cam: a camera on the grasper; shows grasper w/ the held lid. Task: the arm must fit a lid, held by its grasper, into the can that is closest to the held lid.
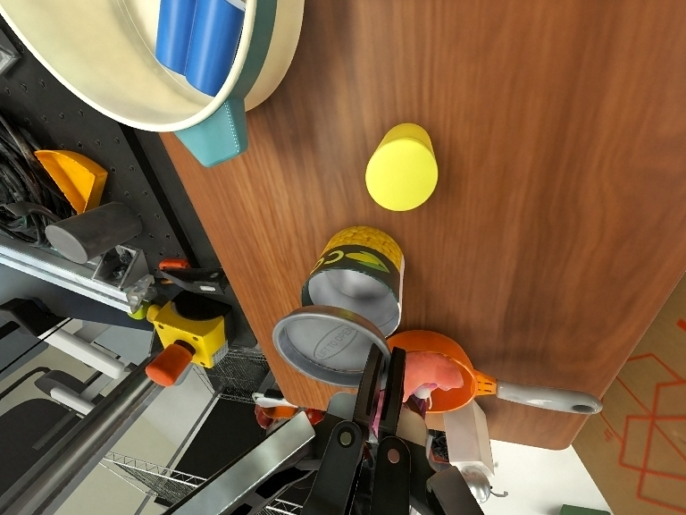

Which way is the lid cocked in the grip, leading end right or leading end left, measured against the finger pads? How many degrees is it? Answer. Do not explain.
left, 4°
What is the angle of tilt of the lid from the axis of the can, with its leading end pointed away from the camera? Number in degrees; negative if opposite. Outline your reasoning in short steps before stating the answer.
Leading end at (334, 340)
10 mm back along its center line: (329, 356)
If it were straight, that would be at (329, 355)
The difference has a component of 1.1 px farther from the camera
At about 1.11 px/mm, that's 1.1 / 1.11 = 1.0 mm
Its rear end leans asin(1.0 / 10) = 6° that way, so its leading end points closer to the camera
Final answer: -6
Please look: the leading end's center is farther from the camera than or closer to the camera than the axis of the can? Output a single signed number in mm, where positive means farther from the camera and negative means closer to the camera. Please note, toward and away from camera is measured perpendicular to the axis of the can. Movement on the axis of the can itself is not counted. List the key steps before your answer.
Leading end at (334, 340), can at (348, 309)
Gap along the axis ≈ 24.8 mm
Pushed straight in, it lands at (344, 309)
Its miss has a component of 1.2 px farther from the camera
Scale that way ≈ 1.1 px/mm
Offset = 1.2 / 1.1 = 1.1 mm
Final answer: +1.1
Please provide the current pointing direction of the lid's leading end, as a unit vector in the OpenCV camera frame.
[0.23, -0.62, 0.75]
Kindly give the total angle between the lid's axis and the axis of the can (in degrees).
6°
